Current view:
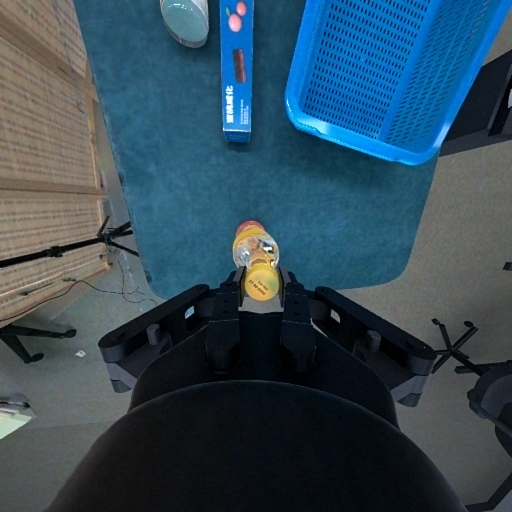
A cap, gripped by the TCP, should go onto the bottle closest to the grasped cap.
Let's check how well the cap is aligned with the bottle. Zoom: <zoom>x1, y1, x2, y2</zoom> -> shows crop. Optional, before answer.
<zoom>210, 220, 310, 320</zoom>
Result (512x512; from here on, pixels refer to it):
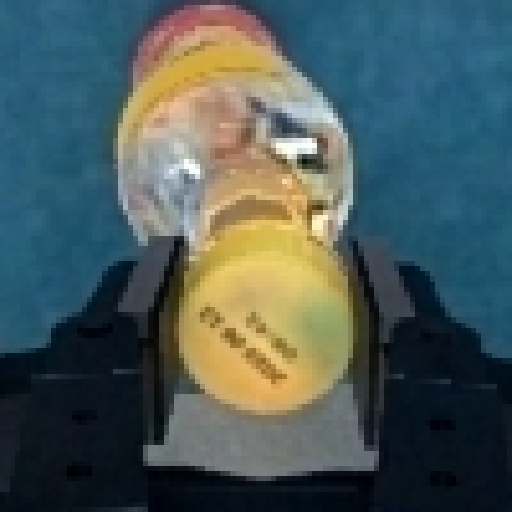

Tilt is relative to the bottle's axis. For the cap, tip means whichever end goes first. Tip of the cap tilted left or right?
Right

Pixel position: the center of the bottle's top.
[253, 241]

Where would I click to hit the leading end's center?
[266, 295]

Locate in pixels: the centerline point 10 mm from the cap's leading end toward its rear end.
[265, 320]

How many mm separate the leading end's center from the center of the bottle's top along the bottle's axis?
Hard to tell from this far: probably 27 to 46 mm. A closer look would help.

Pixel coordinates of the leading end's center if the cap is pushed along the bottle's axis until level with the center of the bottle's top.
[249, 230]
